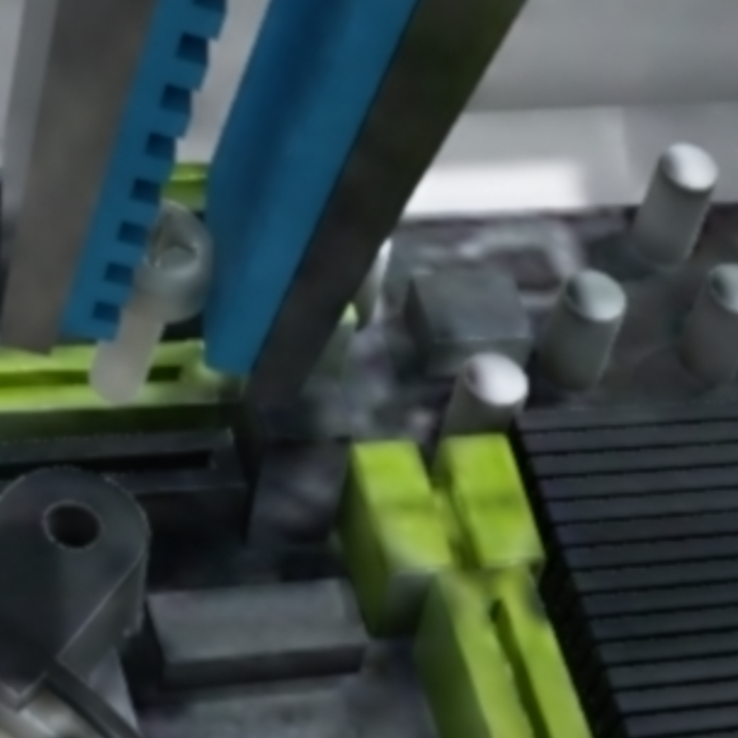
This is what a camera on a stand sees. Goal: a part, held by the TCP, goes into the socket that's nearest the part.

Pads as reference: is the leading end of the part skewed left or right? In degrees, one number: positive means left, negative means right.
0
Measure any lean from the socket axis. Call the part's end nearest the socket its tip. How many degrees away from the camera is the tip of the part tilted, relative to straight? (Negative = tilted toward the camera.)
5°
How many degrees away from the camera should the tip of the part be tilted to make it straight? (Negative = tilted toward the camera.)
-5°
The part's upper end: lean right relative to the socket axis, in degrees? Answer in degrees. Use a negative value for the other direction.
+8
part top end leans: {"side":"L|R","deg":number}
{"side":"R","deg":8}
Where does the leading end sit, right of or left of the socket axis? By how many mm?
2.0 mm right
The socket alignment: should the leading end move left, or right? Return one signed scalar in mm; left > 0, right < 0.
+2.0
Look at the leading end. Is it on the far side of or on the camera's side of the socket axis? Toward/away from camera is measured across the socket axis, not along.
far side
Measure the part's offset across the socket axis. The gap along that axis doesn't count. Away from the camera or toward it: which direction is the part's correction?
Toward the camera.
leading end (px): [114, 384]
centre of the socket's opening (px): [73, 525]
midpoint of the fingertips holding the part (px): [151, 260]
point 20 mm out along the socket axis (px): [90, 328]
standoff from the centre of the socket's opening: 12.7 mm
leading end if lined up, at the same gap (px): [83, 405]
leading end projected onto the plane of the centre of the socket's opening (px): [101, 504]
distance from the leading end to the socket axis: 3.2 mm
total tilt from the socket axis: 9°
